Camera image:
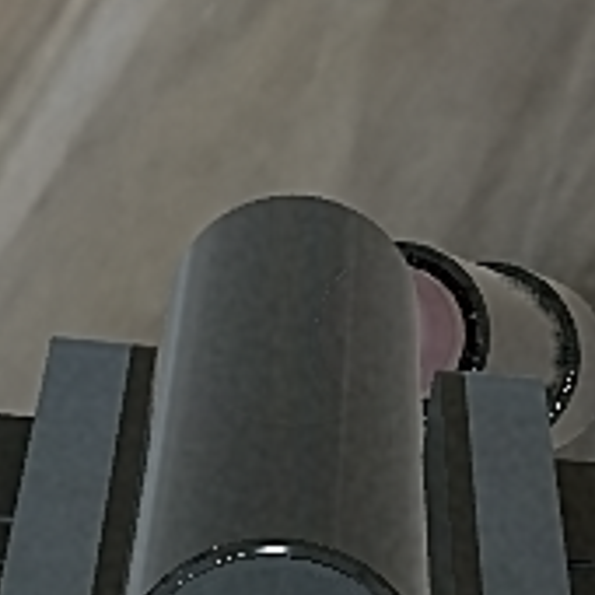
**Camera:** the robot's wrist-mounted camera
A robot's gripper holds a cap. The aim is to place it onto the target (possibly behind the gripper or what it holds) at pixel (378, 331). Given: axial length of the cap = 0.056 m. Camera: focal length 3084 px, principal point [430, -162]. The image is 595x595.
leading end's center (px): [293, 312]
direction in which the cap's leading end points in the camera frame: [-0.02, -0.23, 0.97]
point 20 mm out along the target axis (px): [321, 317]

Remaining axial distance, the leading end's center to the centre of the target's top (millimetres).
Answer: Unclear when looking along the axis: roughly 10 to 37 mm. A look from the side would help.
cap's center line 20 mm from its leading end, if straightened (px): [221, 295]
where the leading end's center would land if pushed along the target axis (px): [375, 332]

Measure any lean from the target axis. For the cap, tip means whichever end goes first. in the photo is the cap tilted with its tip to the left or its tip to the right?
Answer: left

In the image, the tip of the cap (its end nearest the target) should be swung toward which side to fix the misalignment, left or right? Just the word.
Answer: right

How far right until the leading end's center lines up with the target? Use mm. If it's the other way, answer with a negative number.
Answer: 0.3

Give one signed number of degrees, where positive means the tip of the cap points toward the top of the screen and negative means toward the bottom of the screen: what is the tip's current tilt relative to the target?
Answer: 25

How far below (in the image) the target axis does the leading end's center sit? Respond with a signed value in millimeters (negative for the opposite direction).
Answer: 0.1
